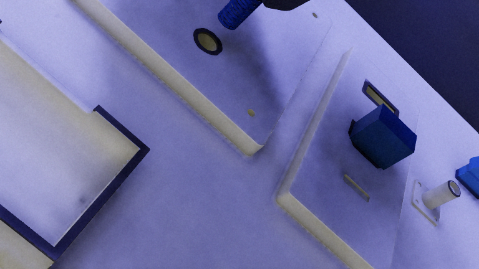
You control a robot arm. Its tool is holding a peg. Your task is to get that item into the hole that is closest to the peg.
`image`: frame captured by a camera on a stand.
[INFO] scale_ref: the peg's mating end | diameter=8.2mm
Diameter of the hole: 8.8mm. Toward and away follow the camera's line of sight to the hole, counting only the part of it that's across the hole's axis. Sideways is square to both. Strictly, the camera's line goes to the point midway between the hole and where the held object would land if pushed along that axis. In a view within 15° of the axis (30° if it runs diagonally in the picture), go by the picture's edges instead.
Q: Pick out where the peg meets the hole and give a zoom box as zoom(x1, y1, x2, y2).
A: zoom(180, 0, 280, 100)
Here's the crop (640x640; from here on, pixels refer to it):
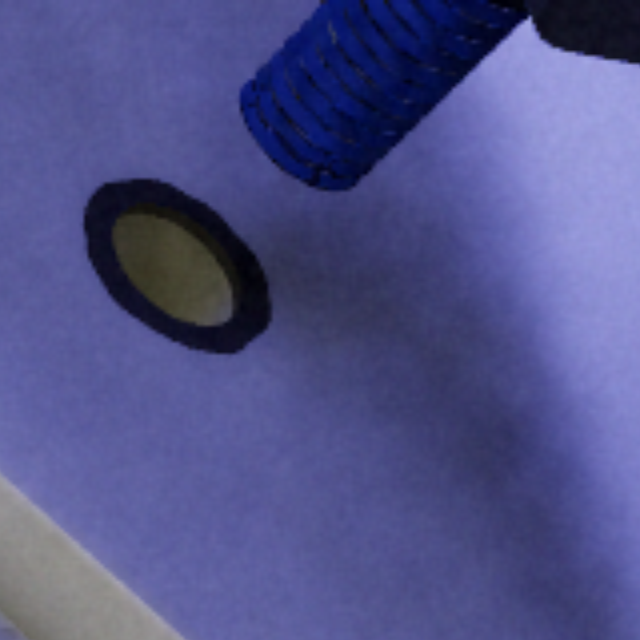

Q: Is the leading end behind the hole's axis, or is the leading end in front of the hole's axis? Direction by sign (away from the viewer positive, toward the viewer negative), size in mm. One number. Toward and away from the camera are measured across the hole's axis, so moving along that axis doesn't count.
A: -2

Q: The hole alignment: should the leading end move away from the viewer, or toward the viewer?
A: Away

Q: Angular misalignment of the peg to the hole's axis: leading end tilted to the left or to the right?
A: Left
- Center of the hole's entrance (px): x=177, y=264
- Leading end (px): x=299, y=134
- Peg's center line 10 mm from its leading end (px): x=413, y=20
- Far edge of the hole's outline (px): x=207, y=230
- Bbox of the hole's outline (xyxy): [113, 203, 241, 325]
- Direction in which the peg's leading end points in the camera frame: [-0.62, 0.47, 0.63]
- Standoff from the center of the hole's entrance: 13 mm
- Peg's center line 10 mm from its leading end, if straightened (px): x=403, y=15
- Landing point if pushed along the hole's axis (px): x=172, y=281
